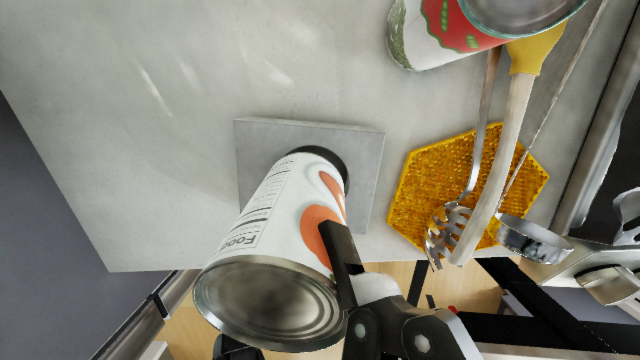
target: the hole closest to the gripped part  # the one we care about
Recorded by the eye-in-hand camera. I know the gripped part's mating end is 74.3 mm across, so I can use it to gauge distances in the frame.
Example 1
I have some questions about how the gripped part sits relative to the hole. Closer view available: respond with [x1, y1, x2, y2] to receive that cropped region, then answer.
[160, 60, 440, 340]
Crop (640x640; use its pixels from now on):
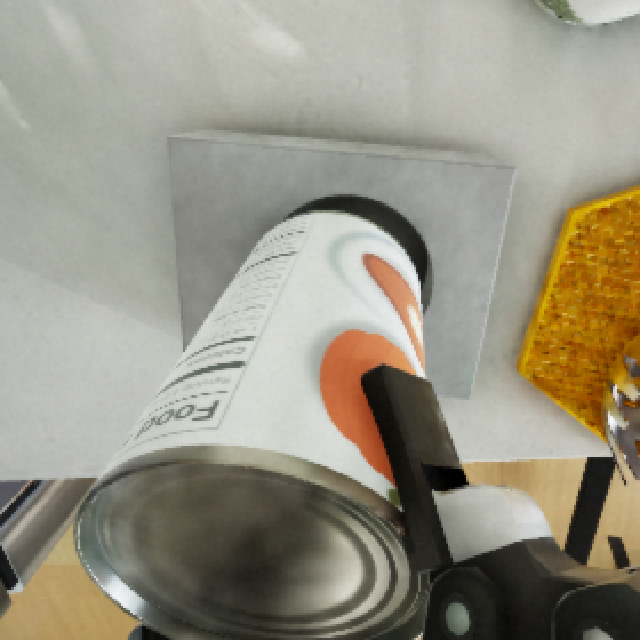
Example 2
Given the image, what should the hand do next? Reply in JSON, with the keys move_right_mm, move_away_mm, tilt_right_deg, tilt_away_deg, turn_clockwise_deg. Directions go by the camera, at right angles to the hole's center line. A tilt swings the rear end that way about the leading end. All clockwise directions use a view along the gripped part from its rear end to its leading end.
{"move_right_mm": 4.8, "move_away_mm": 0.2, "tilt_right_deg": 1, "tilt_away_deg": -8, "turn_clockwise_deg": 0}
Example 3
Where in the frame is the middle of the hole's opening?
[346, 282]
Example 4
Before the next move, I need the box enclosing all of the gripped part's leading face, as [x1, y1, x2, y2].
[246, 209, 419, 362]
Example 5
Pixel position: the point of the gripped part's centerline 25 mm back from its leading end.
[322, 328]
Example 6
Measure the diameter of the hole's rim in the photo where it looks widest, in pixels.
173
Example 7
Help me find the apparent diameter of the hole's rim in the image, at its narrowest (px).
163
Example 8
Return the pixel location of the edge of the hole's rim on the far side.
[328, 357]
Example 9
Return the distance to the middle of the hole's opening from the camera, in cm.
20.2 cm
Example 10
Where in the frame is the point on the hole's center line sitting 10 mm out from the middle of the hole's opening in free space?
[344, 291]
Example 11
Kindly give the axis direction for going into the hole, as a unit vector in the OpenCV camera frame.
[0.03, -0.36, 0.93]
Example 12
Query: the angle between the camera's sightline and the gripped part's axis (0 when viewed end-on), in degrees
32
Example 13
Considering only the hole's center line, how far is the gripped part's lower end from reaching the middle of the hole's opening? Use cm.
Unclear at this size: probably 0.00 to 2.10 cm. A closer look would help.
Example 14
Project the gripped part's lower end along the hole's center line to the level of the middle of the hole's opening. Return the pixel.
[335, 280]
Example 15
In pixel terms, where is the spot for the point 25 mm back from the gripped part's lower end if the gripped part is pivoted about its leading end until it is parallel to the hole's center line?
[325, 320]
